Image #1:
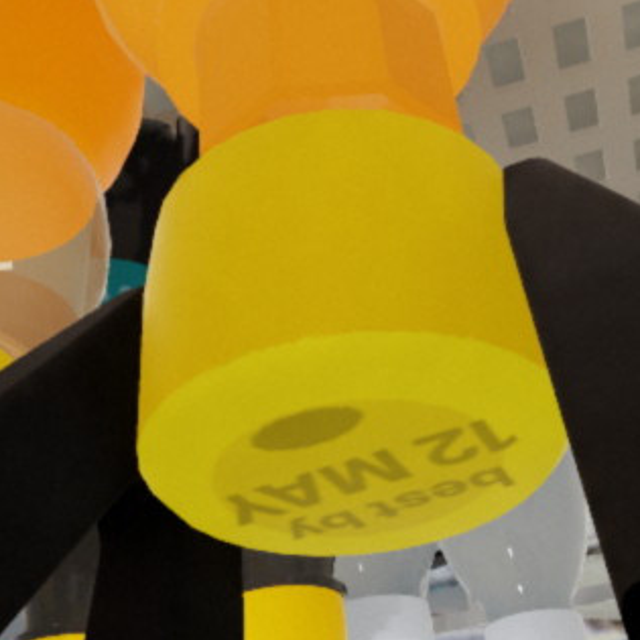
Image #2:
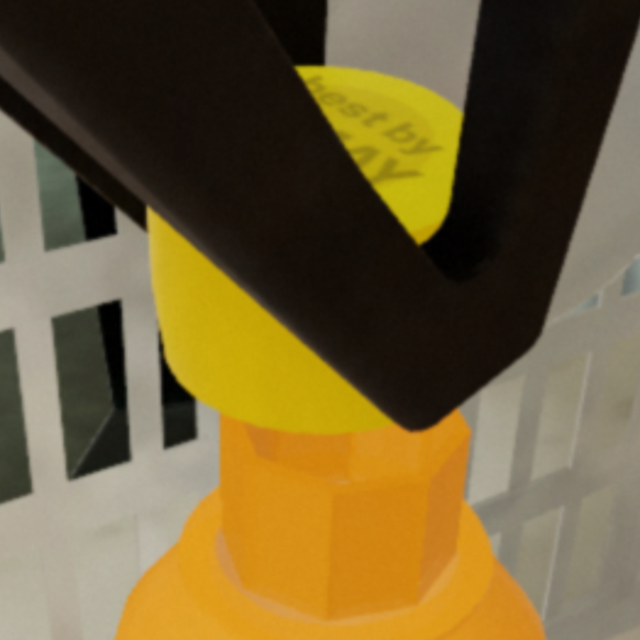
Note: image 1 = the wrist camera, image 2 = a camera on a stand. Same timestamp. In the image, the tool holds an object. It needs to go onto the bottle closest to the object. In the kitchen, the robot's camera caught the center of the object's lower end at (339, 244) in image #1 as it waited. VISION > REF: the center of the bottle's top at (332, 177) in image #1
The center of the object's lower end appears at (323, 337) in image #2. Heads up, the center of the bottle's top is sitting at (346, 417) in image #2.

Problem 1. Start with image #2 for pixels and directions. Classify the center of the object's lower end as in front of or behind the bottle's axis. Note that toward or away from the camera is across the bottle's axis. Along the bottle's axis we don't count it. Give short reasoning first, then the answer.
Image #2: leading end at (323, 337), bottle at (346, 417)
Image #1: leading end at (339, 244), bottle at (332, 177)
Let g be the gap along the axis, d the offset away from image #2's camera, and s the offset to the right in image #2
s ≈ -2.4 mm
In image #2 it looks 6.8 mm out along the axis: 0.82 g + 0.58 d + 0.01 s = 6.8
In image #1 it looks -0.1 mm across the axis (right is positive): 0.93 d - 0.37 s = -0.1
Solving: g = 9.1 mm, d = -1.1 mm
Final answer: in front

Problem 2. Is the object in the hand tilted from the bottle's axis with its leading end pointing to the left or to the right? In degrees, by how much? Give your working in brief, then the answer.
Leading end at (323, 337)
10 mm back along its center line: (321, 236)
If it were straight, that would be at (327, 234)
The difference has a component of 5.8 px to the left
At about 12.11 px/mm, that's 5.8 / 12.11 = 0.5 mm
Its rear end leans asin(0.5 / 10) = 3° that way, so its leading end points to the right
Final answer: 3° right

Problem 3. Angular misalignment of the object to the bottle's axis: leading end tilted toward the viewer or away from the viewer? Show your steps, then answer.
If it were straight, the object would be seen about 58° from end-on
It's seen about 56° from end-on
Its rear end leans 58 - 56 = 2° toward the viewer, so its leading end points away from the viewer
Final answer: away
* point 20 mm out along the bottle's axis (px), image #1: (356, 388)
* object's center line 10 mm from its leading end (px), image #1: (349, 354)
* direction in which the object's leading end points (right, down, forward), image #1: [-0.08, -0.73, 0.67]
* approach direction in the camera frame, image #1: [-0.10, -0.77, 0.63]
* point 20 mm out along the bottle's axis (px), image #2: (356, 220)
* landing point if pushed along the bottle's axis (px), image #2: (319, 422)
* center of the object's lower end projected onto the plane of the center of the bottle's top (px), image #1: (329, 157)

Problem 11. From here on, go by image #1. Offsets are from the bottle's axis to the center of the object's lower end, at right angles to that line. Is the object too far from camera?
No

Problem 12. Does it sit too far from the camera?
No.

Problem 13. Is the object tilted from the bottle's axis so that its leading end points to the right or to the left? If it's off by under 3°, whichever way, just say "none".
none
